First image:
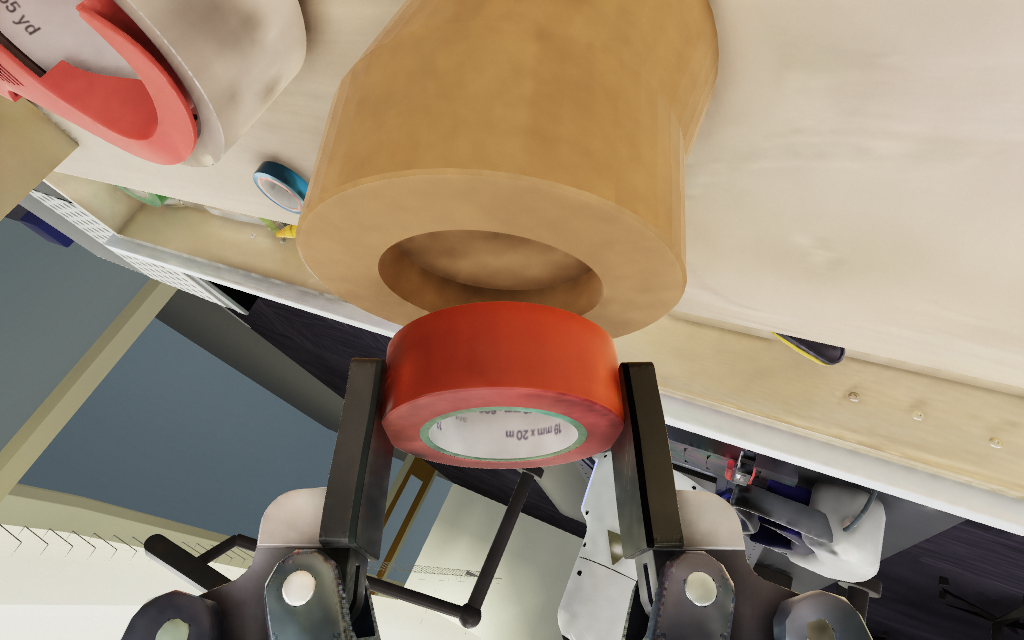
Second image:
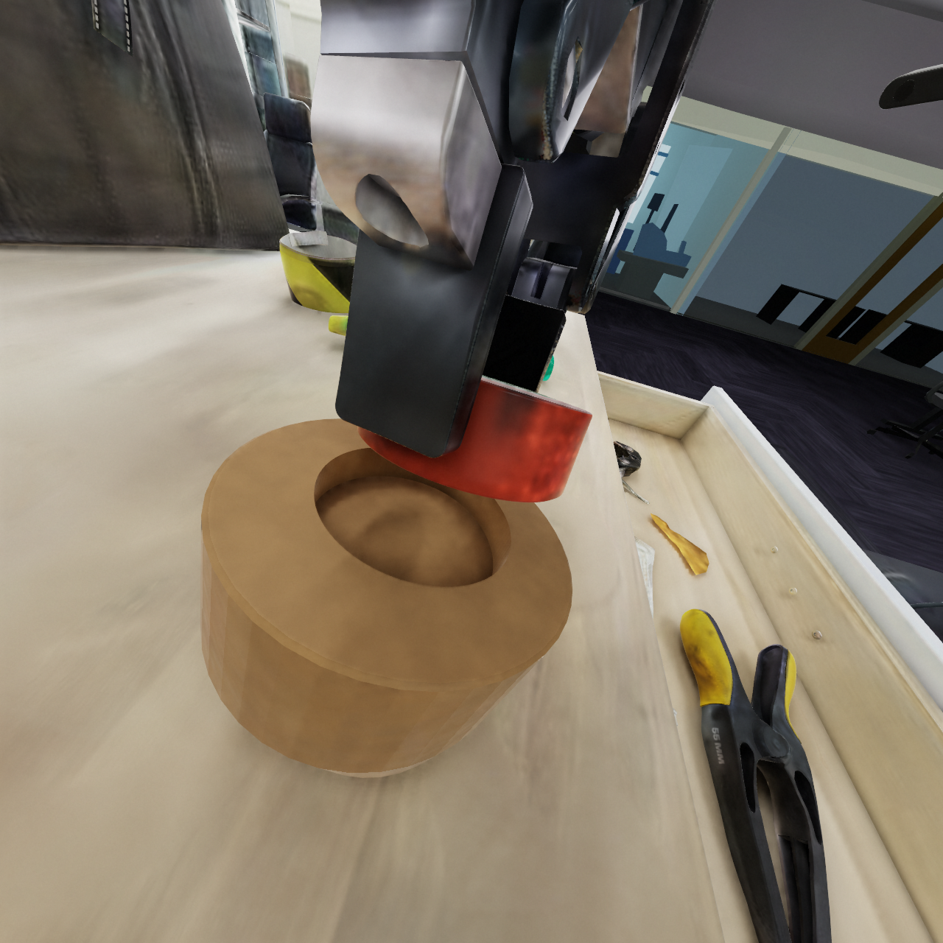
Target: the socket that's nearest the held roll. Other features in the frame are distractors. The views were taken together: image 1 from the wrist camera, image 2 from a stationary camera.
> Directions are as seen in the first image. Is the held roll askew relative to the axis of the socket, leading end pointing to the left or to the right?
Left
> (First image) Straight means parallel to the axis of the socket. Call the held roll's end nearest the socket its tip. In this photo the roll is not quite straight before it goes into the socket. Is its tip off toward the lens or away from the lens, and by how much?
Away from the lens, 10°
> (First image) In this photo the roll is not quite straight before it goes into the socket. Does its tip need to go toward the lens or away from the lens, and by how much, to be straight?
Toward the lens, 10°
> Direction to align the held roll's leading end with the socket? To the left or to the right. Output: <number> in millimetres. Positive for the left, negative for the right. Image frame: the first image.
4.7
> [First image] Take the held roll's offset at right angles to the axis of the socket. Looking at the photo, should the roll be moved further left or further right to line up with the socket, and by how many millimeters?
Further left, 4.7 mm
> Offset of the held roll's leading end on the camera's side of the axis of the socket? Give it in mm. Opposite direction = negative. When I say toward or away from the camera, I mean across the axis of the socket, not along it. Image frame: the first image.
-2.8
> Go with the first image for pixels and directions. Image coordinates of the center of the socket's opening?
[490, 287]
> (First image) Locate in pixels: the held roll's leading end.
[502, 359]
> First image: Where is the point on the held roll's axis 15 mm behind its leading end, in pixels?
[502, 420]
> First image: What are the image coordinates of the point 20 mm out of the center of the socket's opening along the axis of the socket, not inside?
[480, 367]
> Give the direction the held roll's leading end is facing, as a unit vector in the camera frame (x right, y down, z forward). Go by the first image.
[-0.01, -0.86, 0.51]
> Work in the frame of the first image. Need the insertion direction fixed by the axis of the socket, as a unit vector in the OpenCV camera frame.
[0.10, -0.93, 0.36]
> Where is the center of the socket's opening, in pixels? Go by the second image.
[423, 501]
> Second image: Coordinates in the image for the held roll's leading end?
[464, 452]
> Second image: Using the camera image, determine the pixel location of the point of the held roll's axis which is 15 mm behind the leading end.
[482, 395]
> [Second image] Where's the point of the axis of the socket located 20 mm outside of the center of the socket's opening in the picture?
[451, 438]
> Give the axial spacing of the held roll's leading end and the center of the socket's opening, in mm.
16.7 mm
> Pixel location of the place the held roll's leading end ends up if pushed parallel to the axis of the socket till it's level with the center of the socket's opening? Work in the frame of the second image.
[441, 501]
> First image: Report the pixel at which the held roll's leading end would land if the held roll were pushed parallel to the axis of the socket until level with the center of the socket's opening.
[509, 294]
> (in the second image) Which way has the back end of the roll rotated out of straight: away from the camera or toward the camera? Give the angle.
Away from the camera, 9°
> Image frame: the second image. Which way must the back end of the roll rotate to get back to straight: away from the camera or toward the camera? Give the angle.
Toward the camera, 9°
